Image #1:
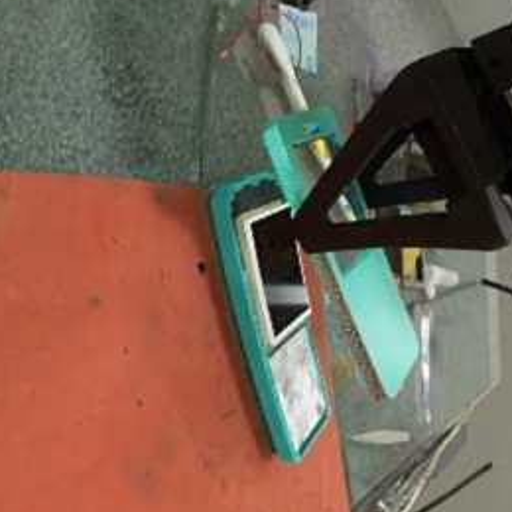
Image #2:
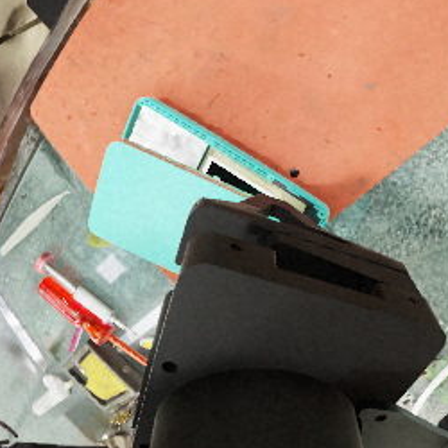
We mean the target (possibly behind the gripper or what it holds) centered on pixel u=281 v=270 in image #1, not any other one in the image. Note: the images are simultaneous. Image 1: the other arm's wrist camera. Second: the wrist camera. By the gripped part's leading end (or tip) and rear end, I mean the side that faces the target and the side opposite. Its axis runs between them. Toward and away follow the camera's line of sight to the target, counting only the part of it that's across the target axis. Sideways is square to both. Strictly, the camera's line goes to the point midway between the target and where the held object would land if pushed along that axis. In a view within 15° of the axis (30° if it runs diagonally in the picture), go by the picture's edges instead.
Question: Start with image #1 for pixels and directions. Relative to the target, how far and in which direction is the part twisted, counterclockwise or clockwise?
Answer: It's twisted 4° counterclockwise.
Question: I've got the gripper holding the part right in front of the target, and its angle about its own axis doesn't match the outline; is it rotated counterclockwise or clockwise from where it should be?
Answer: It's rotated 4° counterclockwise from where it should be.
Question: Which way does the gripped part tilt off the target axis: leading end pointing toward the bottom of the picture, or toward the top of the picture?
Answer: down
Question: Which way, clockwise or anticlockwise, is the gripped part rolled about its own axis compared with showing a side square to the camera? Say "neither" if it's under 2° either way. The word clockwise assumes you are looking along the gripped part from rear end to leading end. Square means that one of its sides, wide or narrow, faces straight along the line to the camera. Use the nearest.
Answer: anticlockwise
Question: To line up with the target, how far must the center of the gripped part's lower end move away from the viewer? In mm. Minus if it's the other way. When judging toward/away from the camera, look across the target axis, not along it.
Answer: 0.9
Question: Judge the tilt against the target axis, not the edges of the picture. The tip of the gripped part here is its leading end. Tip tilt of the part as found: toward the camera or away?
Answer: As found, the tip is tilted 4° away from the camera.
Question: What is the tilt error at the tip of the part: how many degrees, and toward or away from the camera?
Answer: 4° away from the camera
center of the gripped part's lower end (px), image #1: (338, 259)
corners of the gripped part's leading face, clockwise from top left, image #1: (256, 141), (315, 123), (403, 353), (372, 407)
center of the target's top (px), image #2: (235, 213)
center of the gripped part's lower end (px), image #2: (216, 230)
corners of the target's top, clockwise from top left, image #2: (209, 155), (296, 211), (260, 269), (180, 216)
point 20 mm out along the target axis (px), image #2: (220, 226)
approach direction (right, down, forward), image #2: [0.28, -0.39, 0.88]
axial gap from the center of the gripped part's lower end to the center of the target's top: 26.9 mm
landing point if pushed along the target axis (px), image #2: (236, 212)
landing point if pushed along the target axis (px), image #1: (281, 270)
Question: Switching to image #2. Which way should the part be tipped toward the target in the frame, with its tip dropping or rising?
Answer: dropping
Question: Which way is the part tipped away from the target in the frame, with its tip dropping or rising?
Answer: rising
